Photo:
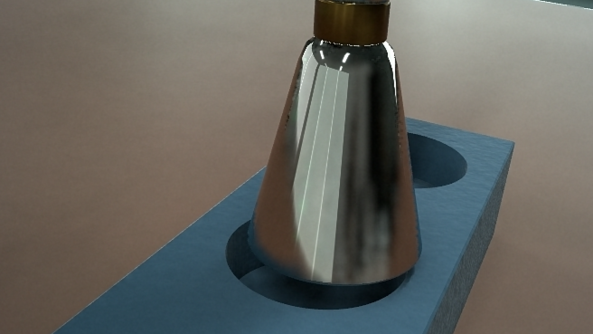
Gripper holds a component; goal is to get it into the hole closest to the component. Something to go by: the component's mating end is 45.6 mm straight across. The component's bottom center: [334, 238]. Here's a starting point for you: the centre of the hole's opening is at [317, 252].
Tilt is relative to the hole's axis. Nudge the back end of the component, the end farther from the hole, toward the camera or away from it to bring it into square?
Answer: Toward the camera

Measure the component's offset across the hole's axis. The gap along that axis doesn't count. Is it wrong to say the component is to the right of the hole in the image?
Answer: No

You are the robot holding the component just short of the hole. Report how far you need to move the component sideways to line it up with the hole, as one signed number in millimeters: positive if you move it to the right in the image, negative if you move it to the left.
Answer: -4 mm

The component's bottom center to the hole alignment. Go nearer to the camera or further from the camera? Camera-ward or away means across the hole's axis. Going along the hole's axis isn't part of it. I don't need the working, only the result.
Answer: nearer

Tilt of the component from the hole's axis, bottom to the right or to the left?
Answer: right

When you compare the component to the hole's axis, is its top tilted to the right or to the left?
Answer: left

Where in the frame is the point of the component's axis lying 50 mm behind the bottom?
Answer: [349, 48]

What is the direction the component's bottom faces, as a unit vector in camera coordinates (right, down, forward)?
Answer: [-0.06, 0.91, 0.41]

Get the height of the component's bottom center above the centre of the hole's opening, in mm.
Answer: 4 mm

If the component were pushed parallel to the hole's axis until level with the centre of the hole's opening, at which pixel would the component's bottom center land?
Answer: [333, 250]
